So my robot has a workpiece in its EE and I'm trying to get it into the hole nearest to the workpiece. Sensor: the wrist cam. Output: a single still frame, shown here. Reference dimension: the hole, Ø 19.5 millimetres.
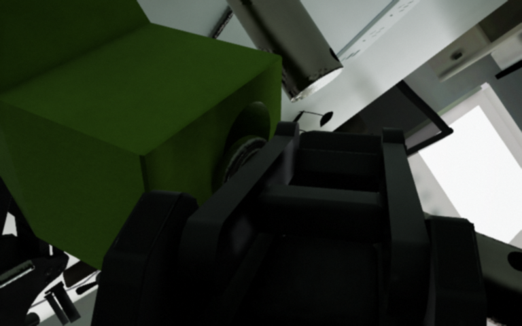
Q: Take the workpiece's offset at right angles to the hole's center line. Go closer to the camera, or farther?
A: Farther.

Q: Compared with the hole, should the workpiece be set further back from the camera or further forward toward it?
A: Further back

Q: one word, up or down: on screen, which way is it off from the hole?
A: down

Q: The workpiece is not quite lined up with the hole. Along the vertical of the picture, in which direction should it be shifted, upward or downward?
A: Upward

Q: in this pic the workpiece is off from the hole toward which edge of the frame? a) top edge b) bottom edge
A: b

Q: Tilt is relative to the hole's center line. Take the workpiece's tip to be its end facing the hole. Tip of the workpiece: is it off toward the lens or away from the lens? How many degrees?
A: Away from the lens, 4°

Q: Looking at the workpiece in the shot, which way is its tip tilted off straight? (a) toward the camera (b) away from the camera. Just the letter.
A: b

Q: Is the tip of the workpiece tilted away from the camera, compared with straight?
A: Yes

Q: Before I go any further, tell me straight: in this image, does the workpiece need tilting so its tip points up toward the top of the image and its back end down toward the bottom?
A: No

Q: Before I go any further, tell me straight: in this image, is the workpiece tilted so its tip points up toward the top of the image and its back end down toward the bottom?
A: Yes

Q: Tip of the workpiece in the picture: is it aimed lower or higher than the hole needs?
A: higher
